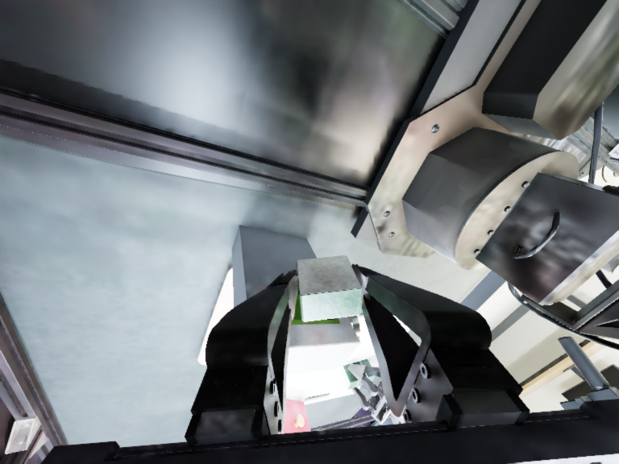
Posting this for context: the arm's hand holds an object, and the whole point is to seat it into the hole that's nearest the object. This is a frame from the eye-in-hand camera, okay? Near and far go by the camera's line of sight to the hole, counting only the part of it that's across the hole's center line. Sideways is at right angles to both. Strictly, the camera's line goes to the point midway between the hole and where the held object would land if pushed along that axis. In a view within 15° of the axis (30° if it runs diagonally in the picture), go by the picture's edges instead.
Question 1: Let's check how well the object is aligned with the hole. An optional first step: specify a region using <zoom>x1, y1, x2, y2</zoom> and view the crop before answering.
<zoom>220, 250, 410, 440</zoom>
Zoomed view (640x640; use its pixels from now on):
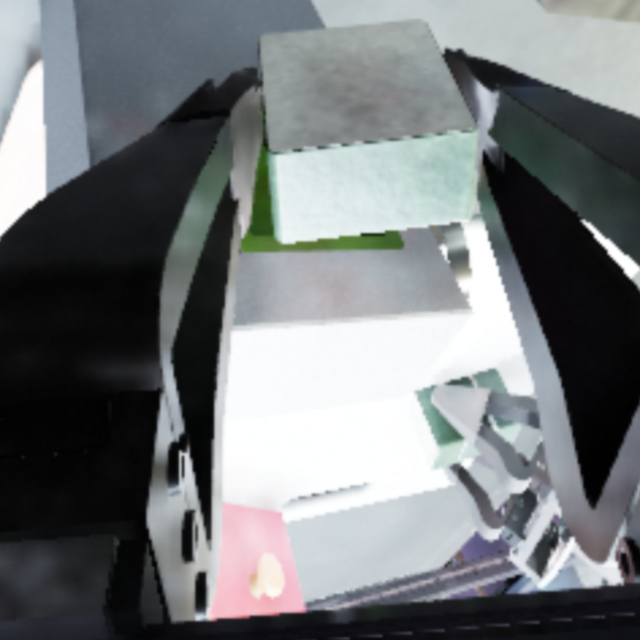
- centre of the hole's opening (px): (297, 169)
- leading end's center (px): (358, 163)
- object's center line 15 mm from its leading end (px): (356, 102)
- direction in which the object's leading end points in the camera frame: [0.06, 0.91, 0.41]
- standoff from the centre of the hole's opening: 30 mm
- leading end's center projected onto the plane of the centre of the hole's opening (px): (300, 255)
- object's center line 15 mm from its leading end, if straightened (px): (391, 109)
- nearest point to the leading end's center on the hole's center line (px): (347, 83)
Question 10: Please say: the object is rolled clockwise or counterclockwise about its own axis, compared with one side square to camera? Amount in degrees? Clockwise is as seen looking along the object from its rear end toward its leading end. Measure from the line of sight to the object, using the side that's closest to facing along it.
counterclockwise, 9°
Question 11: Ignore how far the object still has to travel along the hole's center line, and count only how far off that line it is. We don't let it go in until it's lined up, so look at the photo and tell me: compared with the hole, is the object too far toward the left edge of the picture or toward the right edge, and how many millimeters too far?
Toward the right edge, 11 mm
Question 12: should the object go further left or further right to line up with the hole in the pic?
further left
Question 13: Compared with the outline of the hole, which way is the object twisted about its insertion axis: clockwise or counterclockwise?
It's twisted clockwise.
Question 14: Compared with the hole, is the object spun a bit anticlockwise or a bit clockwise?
clockwise
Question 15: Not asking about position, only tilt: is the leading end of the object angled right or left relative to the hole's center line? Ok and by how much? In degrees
right, 26°
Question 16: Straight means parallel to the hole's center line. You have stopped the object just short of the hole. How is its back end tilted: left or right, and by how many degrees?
Left, 26°
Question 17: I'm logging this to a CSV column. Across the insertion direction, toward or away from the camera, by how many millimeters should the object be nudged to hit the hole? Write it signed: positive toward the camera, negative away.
-23
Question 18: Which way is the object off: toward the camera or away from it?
Toward the camera, 23 mm.
